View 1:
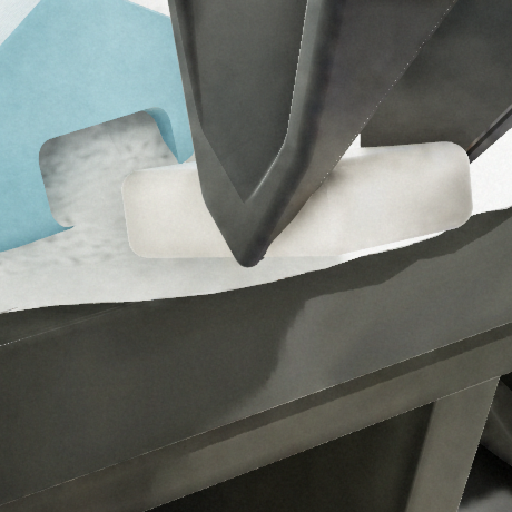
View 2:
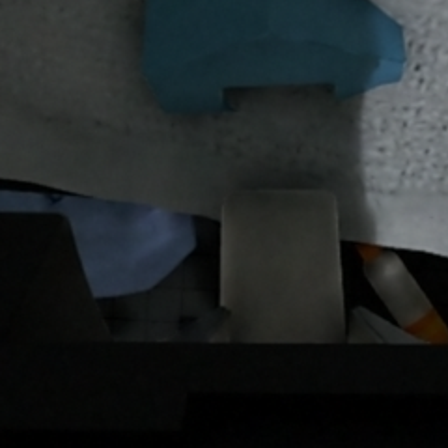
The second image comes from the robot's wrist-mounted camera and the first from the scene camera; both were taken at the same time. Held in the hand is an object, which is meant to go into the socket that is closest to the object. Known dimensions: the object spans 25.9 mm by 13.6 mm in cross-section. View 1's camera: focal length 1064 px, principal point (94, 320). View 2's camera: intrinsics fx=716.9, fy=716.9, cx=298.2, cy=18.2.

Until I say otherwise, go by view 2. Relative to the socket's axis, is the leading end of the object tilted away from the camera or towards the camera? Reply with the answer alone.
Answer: Away
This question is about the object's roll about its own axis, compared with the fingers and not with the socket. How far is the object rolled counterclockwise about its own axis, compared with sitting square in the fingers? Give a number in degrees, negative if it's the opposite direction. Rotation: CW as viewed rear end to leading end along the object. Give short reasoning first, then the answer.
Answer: Across its leading end, its midline runs from (224, 196) to (329, 194)
Square in the fingers, that would run from (224, 197) to (330, 192)
So it's rolled about 6° clockwise
So: -6
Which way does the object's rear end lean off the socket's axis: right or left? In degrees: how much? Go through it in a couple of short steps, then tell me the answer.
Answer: Leading end at (277, 195)
30 mm back along its center line: (283, 335)
If it were straight, that would be at (280, 335)
The difference has a component of 2.9 px right
At about 4.72 px/mm, that's 2.9 / 4.72 = 0.6 mm
Its rear end leans asin(0.6 / 30) = 1° that way, so its leading end points left
So: Right, 1°
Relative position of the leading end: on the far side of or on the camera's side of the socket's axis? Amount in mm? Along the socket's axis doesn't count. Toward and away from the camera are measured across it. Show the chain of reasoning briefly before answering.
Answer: View 2: leading end at (277, 195), socket at (277, 97)
View 1: leading end at (184, 203), socket at (112, 166)
Let g be the gap along the axis, d the offset away from view 2's camera, and s the offset to the right in view 2
s ≈ -0.5 mm
In view 2 it looks 22.5 mm out along the axis: 0.93 g + 0.37 d = 22.5
In view 1 it looks 6.3 mm across the axis (down is positive): 0.98 d - 0.21 s = 6.3
Solving: g = 21.7 mm, d = 6.3 mm
So: Far side, 6.3 mm
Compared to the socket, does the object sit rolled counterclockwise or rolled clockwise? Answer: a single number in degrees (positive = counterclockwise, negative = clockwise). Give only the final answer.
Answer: -9
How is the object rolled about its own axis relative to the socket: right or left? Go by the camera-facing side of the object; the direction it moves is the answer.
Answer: Right
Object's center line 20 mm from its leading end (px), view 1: (263, 200)
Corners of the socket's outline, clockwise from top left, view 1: (32, 144), (166, 102), (185, 186), (56, 231)
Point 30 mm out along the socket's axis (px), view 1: (209, 163)
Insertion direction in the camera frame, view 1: [-0.48, -0.11, 0.87]
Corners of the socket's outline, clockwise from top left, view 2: (215, 87), (336, 82), (335, 106), (223, 111)
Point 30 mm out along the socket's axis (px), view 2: (280, 225)
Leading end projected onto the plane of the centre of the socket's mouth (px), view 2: (276, 107)
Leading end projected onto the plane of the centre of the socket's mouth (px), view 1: (117, 201)
